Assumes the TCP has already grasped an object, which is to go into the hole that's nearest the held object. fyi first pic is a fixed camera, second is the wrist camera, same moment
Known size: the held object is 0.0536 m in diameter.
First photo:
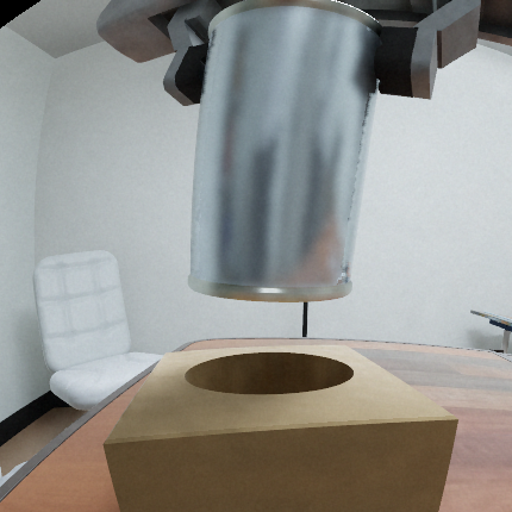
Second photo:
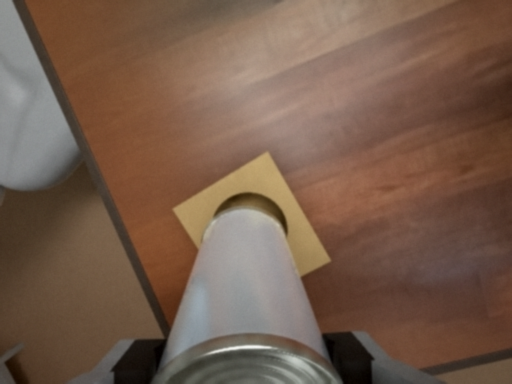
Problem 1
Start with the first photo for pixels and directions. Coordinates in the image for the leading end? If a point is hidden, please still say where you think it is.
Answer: (269, 283)

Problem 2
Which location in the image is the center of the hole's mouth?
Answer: (269, 368)

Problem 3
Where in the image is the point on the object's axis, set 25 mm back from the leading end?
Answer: (275, 208)

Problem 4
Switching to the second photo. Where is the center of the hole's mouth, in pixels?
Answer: (249, 230)

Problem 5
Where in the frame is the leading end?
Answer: (244, 245)

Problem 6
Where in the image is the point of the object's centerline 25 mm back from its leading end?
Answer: (244, 269)

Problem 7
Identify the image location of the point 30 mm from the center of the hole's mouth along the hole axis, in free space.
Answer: (244, 245)

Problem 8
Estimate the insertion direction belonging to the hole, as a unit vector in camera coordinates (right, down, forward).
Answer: [0.07, -0.15, 0.99]

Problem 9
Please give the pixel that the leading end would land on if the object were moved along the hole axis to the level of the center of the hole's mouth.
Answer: (249, 230)

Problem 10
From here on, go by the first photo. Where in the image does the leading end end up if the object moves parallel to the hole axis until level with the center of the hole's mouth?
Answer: (269, 368)

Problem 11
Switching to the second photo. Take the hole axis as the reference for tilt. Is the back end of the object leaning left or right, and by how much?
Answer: Right, 9.0°

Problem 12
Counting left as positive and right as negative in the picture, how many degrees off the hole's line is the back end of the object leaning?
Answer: -9.0°

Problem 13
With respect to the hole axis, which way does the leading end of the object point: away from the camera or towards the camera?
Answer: towards

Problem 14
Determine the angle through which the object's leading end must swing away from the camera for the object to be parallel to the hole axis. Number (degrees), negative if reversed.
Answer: +6.3

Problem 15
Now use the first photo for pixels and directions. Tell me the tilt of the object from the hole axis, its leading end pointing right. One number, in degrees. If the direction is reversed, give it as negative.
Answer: -2.7

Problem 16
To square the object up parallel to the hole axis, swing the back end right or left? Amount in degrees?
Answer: 2.7° left
